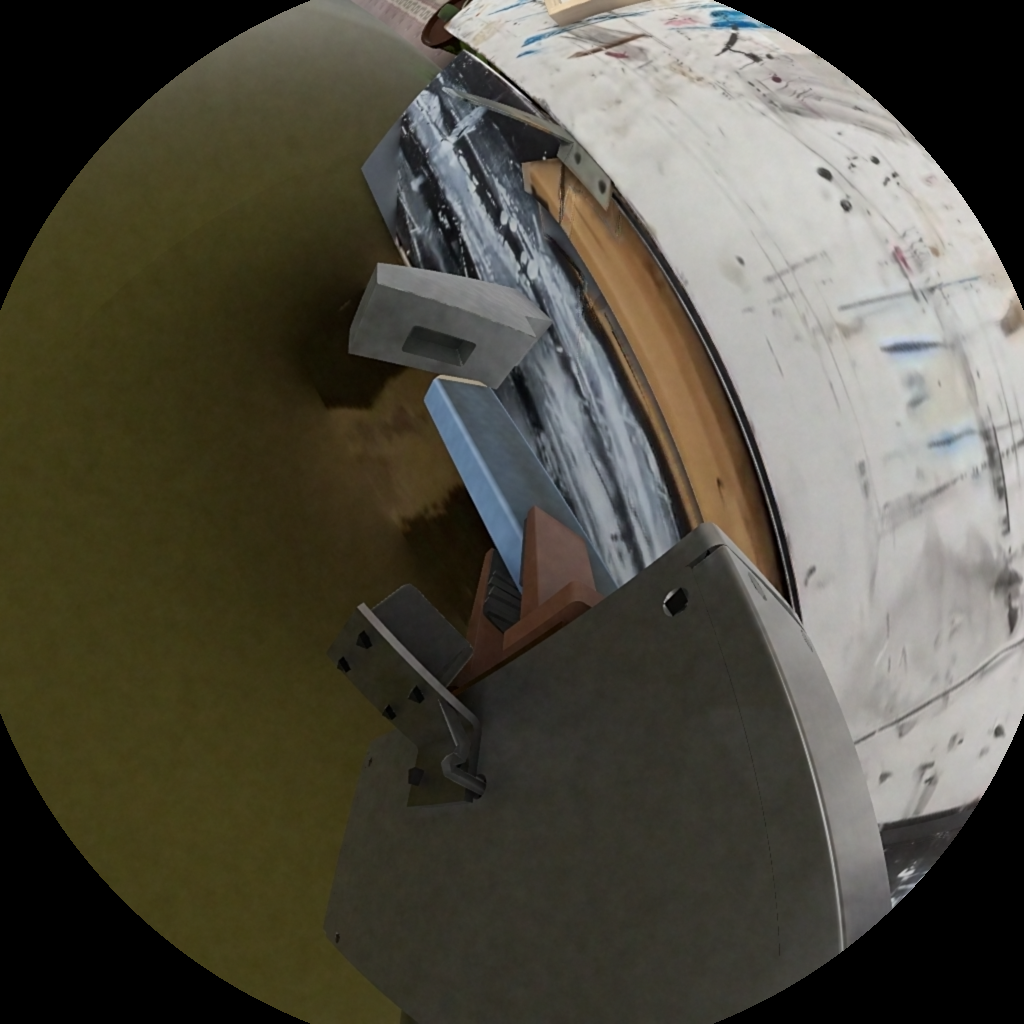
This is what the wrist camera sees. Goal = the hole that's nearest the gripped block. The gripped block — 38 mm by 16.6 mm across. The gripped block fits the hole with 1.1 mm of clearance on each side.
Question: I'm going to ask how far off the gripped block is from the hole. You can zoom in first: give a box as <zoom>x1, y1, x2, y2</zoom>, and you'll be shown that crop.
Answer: <zoom>320, 250, 600, 530</zoom>
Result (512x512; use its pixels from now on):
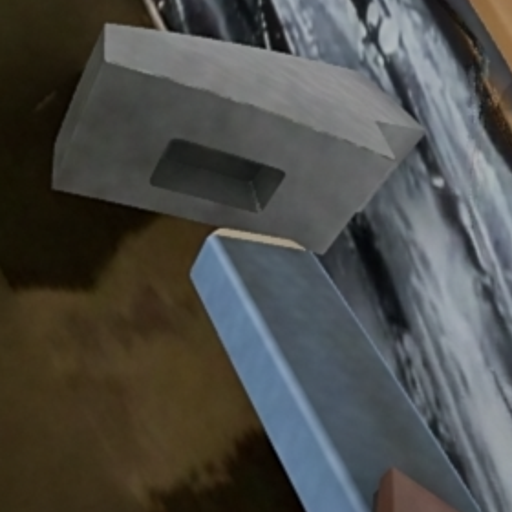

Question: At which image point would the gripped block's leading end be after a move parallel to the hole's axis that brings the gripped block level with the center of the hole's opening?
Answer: (237, 213)

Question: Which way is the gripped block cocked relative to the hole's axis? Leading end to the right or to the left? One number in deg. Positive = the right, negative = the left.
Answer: -11

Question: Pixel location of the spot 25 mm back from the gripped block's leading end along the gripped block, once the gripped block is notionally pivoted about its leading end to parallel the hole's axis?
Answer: (262, 312)

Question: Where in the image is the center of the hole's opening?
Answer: (218, 177)

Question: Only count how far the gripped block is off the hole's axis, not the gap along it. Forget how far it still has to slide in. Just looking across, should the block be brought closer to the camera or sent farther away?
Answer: closer

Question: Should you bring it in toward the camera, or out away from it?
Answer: In toward the camera

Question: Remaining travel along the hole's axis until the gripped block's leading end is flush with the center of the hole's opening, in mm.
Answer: 20.2 mm

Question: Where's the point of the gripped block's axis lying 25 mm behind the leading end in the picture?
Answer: (277, 306)

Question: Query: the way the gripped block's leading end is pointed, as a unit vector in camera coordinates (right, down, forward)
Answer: [-0.44, -0.79, 0.43]

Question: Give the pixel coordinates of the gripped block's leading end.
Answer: (247, 254)
